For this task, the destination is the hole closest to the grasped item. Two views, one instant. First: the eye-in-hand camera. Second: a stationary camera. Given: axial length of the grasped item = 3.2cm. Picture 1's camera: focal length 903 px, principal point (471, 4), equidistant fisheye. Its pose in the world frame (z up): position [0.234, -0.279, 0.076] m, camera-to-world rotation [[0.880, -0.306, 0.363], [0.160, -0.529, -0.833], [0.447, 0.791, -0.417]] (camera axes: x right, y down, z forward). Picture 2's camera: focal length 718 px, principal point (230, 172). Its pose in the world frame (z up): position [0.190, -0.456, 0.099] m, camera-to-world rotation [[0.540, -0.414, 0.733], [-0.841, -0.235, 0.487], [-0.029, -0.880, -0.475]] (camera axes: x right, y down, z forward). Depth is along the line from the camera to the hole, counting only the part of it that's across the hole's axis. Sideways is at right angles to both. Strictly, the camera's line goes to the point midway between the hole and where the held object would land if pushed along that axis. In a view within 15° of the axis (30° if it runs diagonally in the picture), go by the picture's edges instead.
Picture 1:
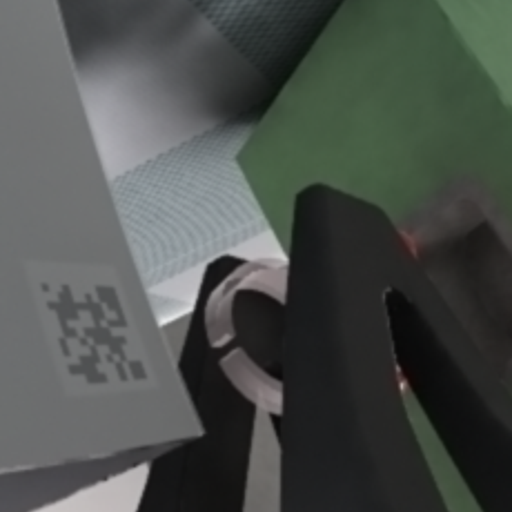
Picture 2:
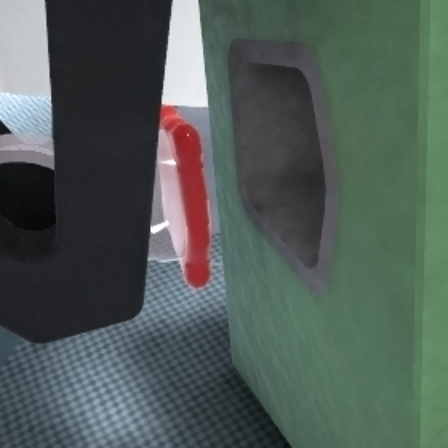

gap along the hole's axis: 13 mm
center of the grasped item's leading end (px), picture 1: (391, 312)
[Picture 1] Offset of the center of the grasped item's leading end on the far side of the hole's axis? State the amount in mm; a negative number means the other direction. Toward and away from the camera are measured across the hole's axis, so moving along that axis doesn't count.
2
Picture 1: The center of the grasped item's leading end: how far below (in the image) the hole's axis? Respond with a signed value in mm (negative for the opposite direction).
-1
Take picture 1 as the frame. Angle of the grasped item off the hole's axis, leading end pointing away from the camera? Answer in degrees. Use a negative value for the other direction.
7
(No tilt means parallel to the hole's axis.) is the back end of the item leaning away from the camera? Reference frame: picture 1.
no
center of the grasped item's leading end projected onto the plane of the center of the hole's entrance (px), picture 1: (449, 295)
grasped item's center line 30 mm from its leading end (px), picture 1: (235, 345)
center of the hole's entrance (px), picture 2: (278, 157)
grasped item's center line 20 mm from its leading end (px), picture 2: (37, 214)
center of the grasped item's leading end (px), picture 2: (195, 189)
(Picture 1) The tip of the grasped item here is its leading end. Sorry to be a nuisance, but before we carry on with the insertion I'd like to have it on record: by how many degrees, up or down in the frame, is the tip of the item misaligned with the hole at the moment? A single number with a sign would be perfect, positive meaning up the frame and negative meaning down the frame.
-2°
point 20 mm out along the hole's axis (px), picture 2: (136, 189)
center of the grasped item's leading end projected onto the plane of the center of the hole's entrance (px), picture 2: (283, 169)
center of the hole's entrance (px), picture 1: (458, 297)
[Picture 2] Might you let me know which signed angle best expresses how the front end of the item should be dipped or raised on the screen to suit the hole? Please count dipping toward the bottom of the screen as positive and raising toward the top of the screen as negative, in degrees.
-4°
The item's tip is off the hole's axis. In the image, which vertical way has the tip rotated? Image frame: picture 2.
Down
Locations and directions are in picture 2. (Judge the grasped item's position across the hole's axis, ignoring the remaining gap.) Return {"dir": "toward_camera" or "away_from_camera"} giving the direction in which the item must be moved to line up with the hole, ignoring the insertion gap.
{"dir": "away_from_camera"}
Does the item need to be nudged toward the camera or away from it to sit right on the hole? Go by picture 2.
Away from it
